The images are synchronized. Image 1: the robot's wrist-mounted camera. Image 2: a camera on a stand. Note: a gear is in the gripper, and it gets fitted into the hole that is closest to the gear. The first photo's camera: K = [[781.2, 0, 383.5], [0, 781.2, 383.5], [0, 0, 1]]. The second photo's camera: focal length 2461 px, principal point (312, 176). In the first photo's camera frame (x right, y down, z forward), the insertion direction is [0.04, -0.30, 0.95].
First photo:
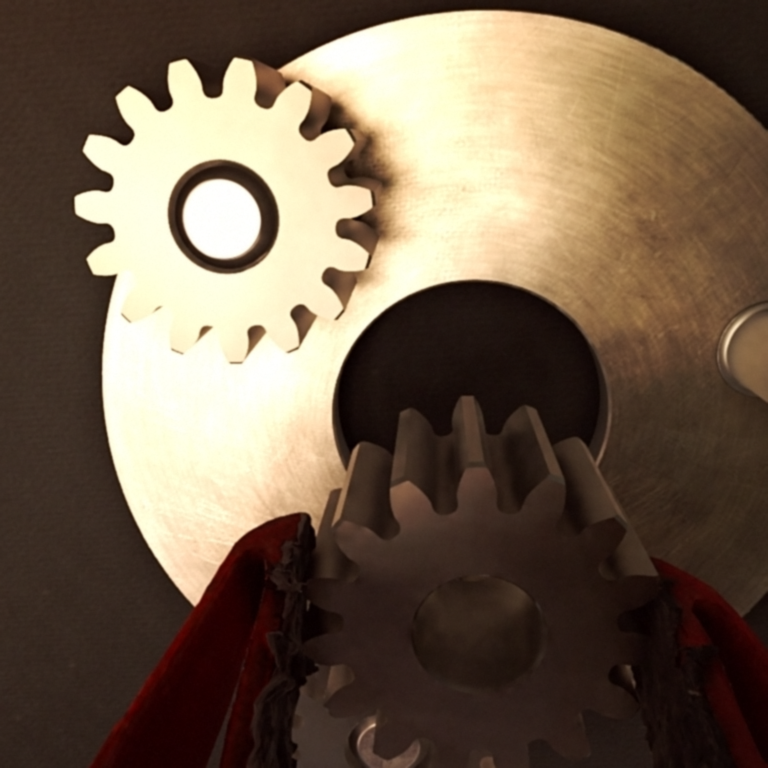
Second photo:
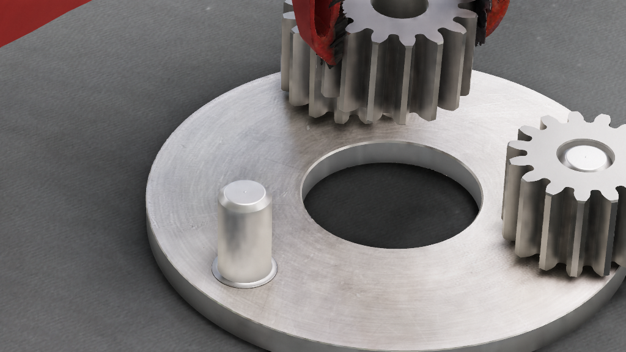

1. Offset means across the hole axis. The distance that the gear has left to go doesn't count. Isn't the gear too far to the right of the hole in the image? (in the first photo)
No
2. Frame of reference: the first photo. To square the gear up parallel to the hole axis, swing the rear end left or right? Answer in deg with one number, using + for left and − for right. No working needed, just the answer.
-1
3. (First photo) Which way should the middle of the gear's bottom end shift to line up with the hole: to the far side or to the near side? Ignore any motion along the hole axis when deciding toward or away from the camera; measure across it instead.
near side
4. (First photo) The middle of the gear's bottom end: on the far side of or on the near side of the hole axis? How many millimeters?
5.5 mm to the far side
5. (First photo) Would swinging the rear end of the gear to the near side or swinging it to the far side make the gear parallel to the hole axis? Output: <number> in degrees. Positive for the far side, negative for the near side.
1
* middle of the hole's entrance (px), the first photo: (470, 417)
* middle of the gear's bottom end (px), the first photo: (469, 534)
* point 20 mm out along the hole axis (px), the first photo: (478, 460)
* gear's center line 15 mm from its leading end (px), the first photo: (474, 588)
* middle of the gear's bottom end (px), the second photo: (393, 80)
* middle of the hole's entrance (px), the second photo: (391, 193)
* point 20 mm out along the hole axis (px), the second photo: (394, 134)
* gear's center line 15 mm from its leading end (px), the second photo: (396, 35)
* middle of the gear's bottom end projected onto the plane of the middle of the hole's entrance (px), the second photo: (388, 179)
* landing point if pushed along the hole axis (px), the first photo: (458, 447)
